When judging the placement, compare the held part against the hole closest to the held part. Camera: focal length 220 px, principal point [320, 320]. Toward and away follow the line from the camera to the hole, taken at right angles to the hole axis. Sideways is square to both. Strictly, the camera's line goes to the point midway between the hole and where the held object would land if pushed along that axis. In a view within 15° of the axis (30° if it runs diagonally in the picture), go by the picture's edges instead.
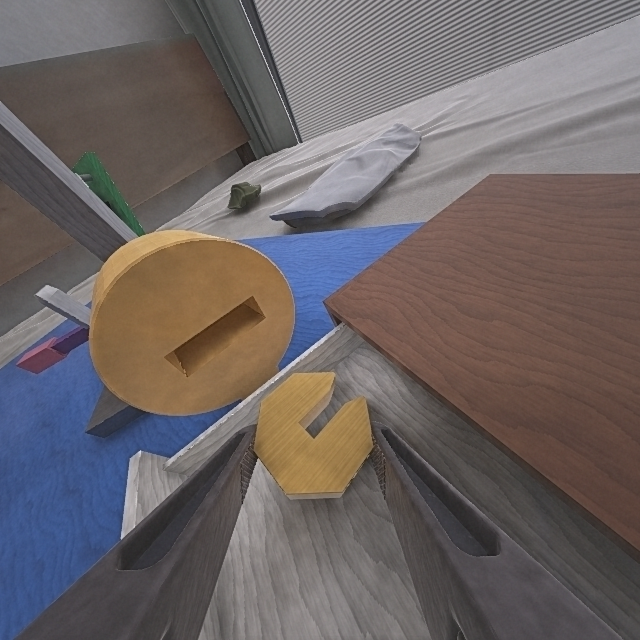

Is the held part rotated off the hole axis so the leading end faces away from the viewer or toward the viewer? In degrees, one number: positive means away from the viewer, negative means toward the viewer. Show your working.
If it were straight, the held part would be seen about 51° from end-on
It's seen about 65° from end-on
Its tail end leans 65 - 51 = 14° away from the viewer, so its leading end points toward the viewer
=> -14
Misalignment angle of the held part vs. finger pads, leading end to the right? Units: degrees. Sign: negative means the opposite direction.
-45
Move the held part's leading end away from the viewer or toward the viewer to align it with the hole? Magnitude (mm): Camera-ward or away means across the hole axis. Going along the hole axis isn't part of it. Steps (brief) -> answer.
Leading end at [280, 393], hole at [221, 334]
Gap along the axis ≈ 29.6 mm
Pushed straight in, it lands at [250, 363]
Its miss has a component of 40.7 px away from the viewer
Scale that way ≈ 1.6 px/mm
Offset = 40.7 / 1.6 = 25.4 mm
=> Toward, 25.4 mm
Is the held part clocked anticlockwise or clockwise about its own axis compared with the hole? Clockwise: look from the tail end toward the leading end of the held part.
Clockwise
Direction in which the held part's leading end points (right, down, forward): [-0.73, -0.49, 0.48]
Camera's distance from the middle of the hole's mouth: 11.4 cm
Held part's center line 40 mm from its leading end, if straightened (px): [344, 459]
